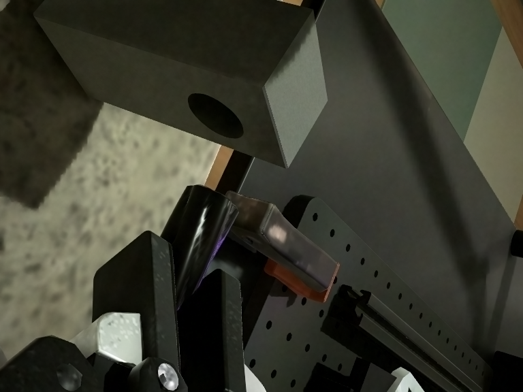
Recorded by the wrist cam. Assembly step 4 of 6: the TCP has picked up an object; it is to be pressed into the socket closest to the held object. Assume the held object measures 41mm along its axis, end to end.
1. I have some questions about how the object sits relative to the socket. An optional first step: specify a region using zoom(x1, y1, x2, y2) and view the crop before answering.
zoom(90, 10, 400, 320)
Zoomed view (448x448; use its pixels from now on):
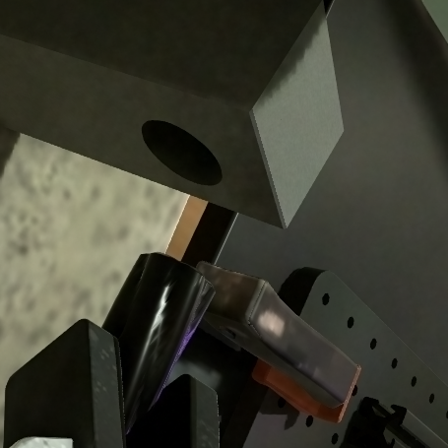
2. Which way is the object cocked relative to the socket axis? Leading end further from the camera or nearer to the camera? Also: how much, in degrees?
3° nearer
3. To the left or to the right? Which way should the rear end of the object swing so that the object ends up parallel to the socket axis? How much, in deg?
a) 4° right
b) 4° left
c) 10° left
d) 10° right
b
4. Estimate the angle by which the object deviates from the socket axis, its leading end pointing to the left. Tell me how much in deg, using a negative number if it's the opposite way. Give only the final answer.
+4
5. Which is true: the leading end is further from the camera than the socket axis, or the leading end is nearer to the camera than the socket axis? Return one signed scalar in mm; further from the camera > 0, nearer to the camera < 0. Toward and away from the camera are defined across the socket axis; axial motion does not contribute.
+2
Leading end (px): [179, 270]
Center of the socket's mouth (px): [181, 154]
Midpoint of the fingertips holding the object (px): [116, 390]
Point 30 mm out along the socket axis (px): [96, 281]
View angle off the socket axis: 65°
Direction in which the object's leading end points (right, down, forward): [0.43, -0.85, 0.30]
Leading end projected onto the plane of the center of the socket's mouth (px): [229, 190]
